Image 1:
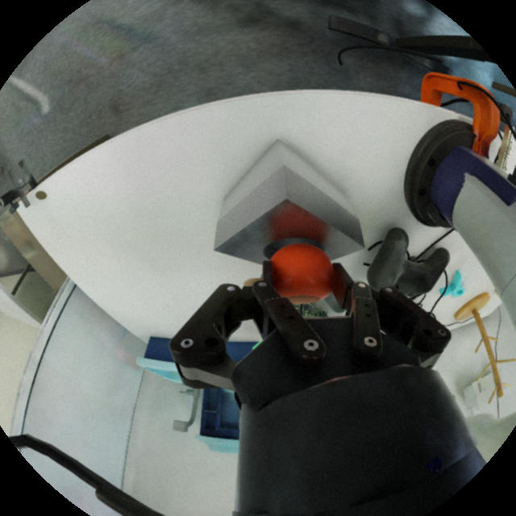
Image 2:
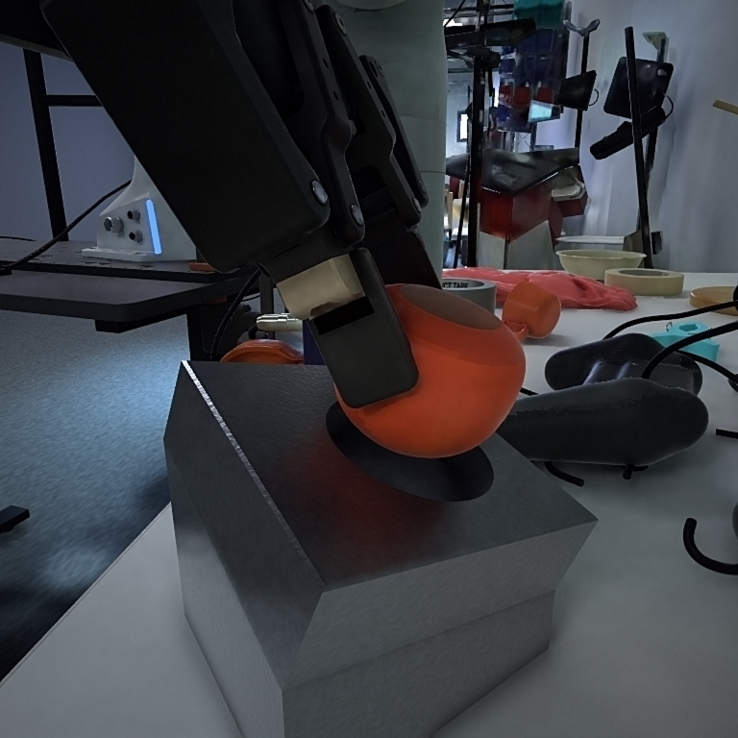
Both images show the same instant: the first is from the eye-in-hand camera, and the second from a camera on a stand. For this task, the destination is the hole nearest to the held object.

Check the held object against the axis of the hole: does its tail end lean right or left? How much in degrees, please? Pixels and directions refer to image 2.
1.5 degrees left
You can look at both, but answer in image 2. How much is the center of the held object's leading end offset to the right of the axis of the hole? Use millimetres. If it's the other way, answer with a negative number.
-4.5
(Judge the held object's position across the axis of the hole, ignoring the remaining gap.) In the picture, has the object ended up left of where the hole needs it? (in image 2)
Yes
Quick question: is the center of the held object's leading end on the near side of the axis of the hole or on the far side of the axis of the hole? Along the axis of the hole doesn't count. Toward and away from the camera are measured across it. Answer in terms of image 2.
far side
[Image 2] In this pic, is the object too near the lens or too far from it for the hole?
Too far
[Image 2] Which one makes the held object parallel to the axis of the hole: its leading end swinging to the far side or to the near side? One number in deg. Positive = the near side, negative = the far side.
1.1
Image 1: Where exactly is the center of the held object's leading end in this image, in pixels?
(299, 250)
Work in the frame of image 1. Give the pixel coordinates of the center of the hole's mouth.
(294, 252)
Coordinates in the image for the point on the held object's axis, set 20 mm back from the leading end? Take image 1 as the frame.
(300, 272)
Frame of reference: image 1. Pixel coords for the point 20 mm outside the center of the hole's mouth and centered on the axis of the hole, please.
(295, 273)
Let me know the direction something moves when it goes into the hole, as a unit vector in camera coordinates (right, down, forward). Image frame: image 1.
[0.02, -0.92, 0.39]
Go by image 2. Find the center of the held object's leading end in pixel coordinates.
(400, 429)
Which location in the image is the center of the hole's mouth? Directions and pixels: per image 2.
(410, 442)
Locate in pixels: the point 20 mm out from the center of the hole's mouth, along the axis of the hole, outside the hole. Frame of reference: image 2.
(434, 387)
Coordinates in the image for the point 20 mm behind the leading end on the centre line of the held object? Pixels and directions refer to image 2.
(421, 375)
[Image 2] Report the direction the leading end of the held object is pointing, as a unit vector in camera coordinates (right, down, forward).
[-0.30, 0.87, 0.39]
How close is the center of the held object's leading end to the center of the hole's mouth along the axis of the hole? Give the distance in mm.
0.7 mm
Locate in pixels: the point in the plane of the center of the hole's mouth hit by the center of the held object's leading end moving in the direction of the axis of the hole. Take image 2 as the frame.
(399, 430)
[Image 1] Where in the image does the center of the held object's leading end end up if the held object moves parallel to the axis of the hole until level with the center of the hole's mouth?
(299, 250)
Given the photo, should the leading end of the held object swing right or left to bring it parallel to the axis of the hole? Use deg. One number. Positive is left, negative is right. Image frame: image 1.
0.9
